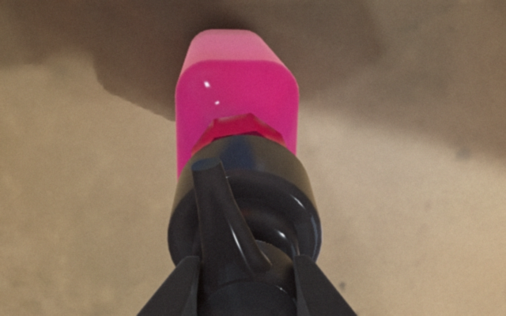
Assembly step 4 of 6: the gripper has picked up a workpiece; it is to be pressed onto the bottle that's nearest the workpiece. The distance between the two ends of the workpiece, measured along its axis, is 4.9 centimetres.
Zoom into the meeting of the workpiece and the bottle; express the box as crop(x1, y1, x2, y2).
crop(70, 26, 360, 316)
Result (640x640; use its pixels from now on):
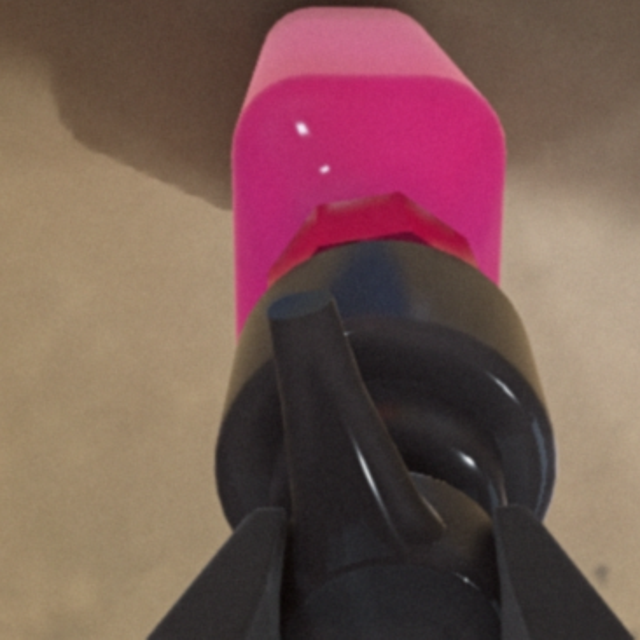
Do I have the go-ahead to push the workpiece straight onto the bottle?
No. Swing the workpiece's back end 3° right and 4° to the near side, pivoting on its leading end. Then guide it straight on.
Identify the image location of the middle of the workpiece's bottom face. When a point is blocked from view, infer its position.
(383, 379)
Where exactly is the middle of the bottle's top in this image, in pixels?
(383, 341)
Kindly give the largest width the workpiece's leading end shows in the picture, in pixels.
300
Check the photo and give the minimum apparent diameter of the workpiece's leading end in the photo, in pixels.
265
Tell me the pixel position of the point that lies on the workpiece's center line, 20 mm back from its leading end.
(386, 469)
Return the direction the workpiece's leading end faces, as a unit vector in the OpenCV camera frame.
[-0.03, -0.40, 0.92]
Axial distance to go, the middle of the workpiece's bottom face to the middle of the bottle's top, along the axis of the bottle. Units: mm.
11 mm
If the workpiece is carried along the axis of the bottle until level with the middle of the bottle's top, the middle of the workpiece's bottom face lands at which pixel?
(378, 345)
